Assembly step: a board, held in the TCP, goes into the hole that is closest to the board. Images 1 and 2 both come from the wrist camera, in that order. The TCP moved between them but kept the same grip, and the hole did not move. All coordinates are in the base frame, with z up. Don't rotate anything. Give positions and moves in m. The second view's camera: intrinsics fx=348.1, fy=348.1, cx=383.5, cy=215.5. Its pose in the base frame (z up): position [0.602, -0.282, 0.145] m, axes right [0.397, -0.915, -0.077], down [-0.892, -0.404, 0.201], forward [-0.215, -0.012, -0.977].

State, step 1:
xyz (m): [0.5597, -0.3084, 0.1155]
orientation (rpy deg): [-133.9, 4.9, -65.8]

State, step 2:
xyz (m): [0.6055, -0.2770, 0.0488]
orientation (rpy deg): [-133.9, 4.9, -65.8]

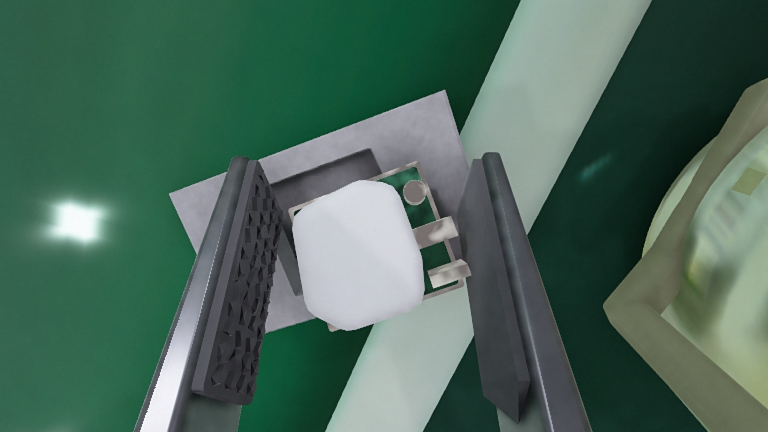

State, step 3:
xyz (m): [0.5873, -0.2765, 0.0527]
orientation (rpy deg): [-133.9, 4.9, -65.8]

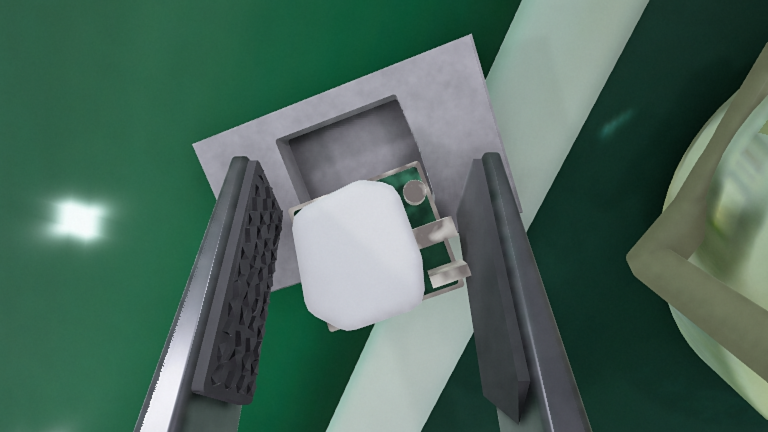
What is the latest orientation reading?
[-133.9, 4.9, -65.8]

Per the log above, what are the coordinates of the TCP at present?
[0.5873, -0.2765, 0.0527]

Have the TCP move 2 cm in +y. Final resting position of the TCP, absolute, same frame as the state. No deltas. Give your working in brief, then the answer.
Now at [0.5873, -0.2765, 0.0527]
Move by [0.0000, 0.0200, 0.0000]
x: 0.5873 + 0.0000 = 0.5873
y: -0.2765 + 0.0200 = -0.2565
z: 0.0527 + 0.0000 = 0.0527
Answer: [0.5873, -0.2565, 0.0527]
